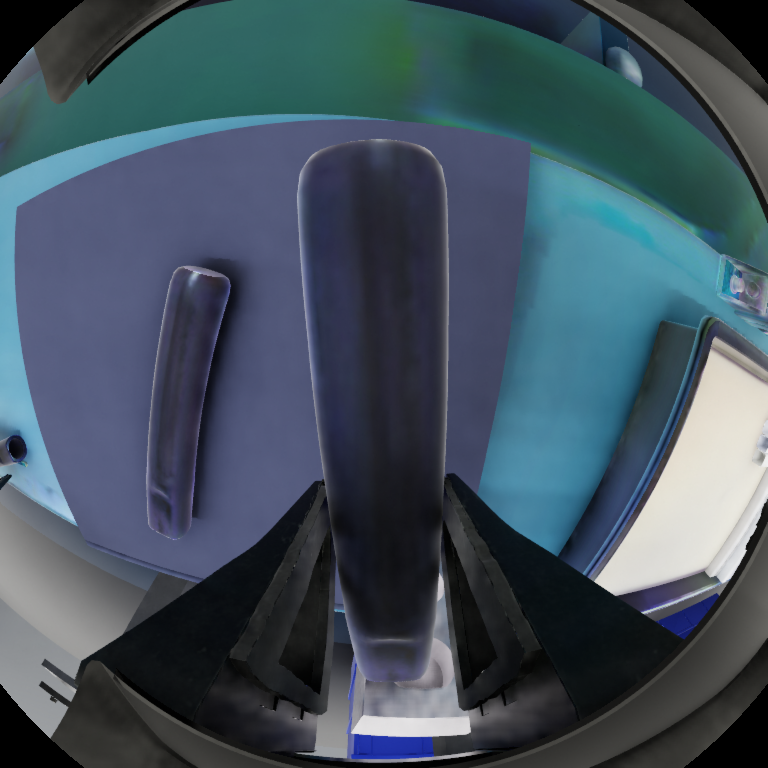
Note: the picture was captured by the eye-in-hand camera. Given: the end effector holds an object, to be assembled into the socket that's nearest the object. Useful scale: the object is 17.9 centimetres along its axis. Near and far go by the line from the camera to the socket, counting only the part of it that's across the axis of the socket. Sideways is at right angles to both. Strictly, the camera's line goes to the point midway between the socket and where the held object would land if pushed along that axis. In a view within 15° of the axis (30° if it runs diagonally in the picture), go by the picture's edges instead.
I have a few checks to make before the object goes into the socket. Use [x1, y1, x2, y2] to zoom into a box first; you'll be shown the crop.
[310, 468, 610, 768]
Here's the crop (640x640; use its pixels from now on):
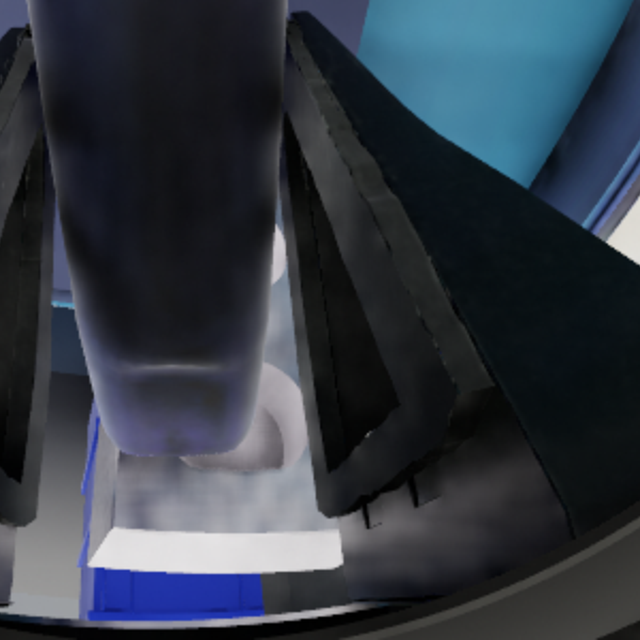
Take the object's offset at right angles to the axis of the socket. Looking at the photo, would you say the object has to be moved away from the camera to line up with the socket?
Yes
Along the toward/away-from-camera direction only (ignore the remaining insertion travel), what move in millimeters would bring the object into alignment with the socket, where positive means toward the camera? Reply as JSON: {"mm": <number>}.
{"mm": -8.0}
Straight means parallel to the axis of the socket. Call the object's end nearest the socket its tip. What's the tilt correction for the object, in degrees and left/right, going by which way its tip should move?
12° left
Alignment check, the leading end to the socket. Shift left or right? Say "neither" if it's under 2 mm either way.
right
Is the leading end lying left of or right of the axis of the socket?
left
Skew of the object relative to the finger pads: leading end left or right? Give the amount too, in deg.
0°
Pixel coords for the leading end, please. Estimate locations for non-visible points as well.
(177, 403)
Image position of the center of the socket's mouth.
(237, 416)
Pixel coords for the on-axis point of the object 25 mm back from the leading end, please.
(175, 349)
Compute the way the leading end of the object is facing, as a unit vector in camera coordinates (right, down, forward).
[0.04, 0.95, 0.30]
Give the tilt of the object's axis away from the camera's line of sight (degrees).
26
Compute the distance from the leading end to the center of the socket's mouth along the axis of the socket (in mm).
7.9
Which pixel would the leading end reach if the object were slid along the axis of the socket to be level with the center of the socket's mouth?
(170, 416)
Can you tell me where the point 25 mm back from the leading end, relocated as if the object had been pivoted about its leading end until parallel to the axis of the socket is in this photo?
(205, 351)
